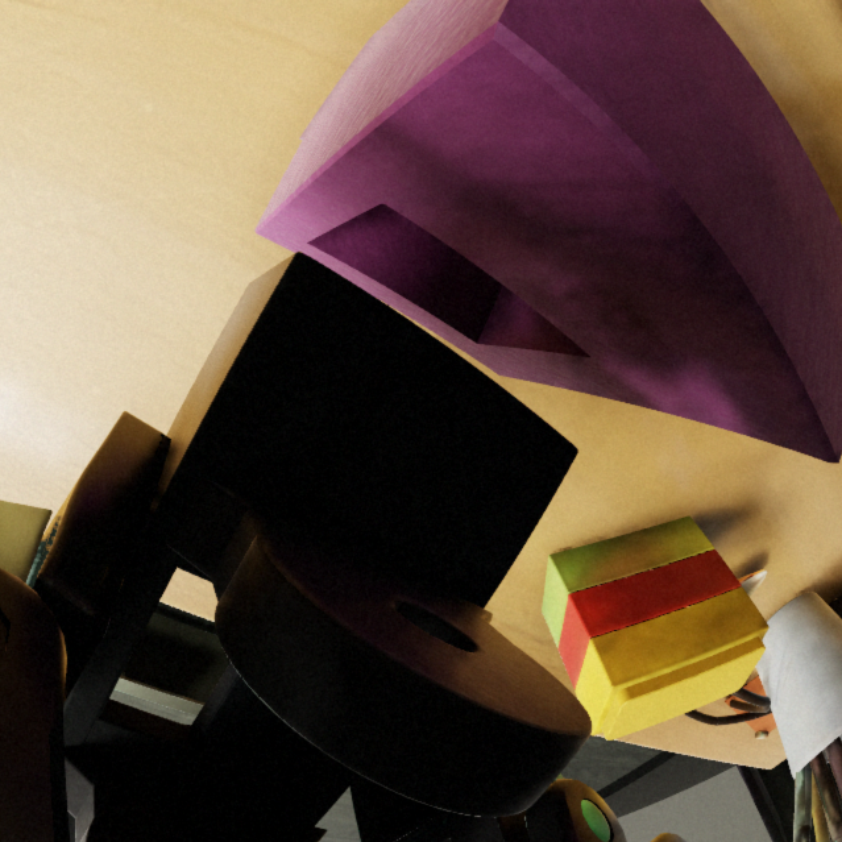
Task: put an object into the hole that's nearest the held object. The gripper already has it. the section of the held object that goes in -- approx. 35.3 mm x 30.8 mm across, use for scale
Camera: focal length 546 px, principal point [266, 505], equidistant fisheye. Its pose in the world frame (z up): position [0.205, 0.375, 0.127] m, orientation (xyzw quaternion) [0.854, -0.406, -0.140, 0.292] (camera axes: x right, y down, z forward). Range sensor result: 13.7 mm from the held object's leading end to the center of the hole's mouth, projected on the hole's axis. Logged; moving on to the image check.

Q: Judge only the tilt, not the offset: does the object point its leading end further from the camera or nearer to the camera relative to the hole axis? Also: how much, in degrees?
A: Further, 1 degree
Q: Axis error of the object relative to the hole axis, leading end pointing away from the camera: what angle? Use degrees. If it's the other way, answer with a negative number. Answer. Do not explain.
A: 1
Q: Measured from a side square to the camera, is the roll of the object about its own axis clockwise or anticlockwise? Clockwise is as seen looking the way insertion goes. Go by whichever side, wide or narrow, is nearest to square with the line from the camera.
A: Clockwise
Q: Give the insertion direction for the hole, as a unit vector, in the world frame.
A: [0.91, 0.19, -0.38]
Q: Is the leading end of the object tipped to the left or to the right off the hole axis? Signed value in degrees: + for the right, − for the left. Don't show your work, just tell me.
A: 3
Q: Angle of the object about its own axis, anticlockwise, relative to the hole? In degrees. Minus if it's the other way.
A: 2
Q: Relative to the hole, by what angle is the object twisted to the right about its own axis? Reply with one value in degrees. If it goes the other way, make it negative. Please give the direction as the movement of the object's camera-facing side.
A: -2
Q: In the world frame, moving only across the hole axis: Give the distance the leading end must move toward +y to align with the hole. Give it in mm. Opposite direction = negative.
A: -9
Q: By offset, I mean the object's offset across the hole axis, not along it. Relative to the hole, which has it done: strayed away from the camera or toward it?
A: toward
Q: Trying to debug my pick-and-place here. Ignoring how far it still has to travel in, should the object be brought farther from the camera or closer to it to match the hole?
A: Farther
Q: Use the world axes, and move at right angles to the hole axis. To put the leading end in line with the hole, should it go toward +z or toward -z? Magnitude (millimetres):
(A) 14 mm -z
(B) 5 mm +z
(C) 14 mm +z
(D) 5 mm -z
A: A
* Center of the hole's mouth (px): [441, 289]
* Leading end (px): [401, 348]
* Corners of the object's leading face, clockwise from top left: [250, 281], [300, 245], [584, 448], [452, 405]
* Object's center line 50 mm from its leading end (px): [202, 693]
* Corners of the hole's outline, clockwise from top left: [306, 242], [382, 202], [593, 358], [475, 343]
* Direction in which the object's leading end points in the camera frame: [0.48, -0.86, -0.19]
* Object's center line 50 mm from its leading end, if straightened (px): [222, 700]
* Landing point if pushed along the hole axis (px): [448, 248]
